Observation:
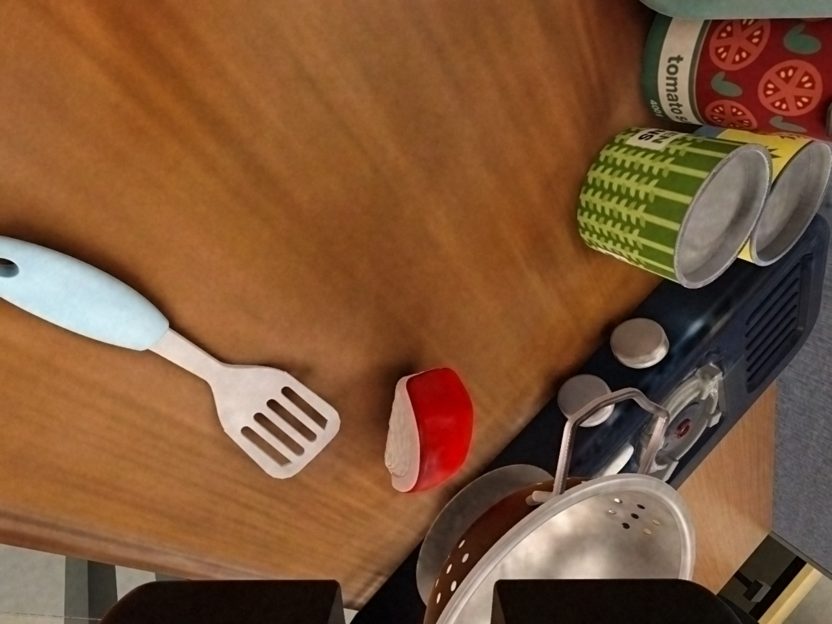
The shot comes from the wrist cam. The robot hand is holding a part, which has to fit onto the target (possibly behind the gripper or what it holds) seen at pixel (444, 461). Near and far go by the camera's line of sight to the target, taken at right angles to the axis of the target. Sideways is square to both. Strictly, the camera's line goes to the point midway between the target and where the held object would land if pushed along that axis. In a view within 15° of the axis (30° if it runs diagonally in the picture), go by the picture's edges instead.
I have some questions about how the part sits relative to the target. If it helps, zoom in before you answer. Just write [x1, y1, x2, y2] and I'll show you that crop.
[340, 314, 650, 624]
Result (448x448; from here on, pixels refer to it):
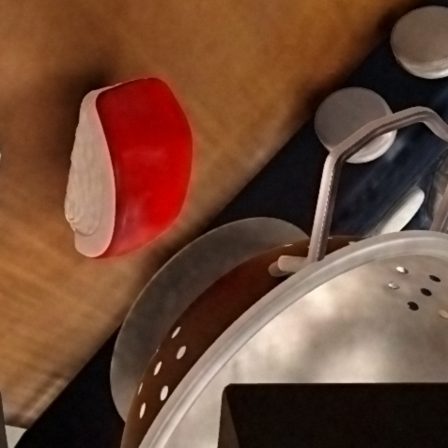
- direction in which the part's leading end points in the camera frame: [-0.43, -0.26, 0.86]
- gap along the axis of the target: 39 mm
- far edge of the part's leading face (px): (273, 387)
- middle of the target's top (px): (151, 213)

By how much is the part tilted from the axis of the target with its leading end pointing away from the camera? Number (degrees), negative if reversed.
13.3
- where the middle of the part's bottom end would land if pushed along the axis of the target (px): (134, 220)
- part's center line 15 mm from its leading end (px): (262, 376)
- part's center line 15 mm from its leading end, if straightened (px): (266, 383)
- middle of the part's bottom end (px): (223, 329)

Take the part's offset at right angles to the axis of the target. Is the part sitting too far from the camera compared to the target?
No

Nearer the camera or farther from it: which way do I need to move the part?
Farther from it.
